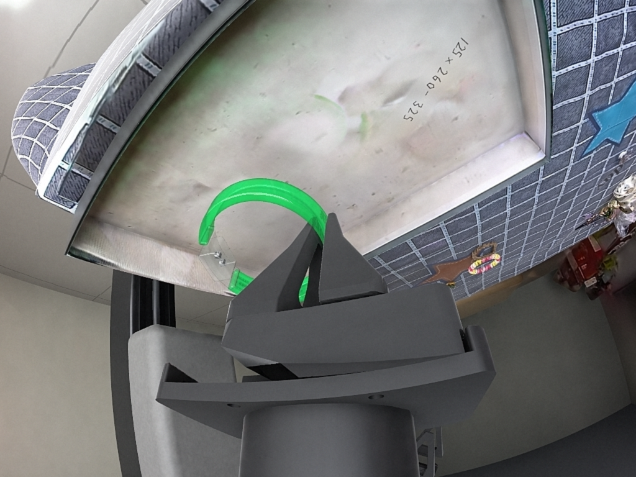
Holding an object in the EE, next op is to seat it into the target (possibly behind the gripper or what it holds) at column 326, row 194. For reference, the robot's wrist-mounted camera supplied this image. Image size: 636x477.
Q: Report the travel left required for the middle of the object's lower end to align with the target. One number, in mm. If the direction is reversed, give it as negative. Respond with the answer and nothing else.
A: -36

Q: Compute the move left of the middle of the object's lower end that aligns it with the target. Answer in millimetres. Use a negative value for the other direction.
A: -36

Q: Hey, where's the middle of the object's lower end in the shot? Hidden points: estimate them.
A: (269,240)

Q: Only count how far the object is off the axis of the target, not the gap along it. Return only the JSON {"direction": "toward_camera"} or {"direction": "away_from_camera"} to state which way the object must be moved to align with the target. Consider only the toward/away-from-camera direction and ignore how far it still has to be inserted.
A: {"direction": "toward_camera"}

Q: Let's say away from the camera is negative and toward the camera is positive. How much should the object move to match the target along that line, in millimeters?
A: +7 mm

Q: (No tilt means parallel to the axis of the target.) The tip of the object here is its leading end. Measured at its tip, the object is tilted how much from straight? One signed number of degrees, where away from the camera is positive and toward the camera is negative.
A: +23.5°

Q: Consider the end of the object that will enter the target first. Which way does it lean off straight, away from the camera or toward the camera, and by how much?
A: Away from the camera, 23.5°

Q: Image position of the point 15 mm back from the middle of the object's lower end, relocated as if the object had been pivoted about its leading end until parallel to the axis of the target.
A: (273,264)

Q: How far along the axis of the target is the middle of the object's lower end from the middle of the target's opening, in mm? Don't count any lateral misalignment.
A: 18 mm

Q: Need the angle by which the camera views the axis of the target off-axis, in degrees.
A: 53.9 deg

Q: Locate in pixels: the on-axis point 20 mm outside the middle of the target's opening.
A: (334,223)

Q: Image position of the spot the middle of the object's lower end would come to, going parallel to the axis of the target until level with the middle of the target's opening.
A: (265,214)

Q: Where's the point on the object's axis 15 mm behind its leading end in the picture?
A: (265,258)

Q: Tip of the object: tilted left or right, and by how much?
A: Right by 11.1°

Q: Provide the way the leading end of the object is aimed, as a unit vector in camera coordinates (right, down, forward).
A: [0.03, -0.62, 0.78]
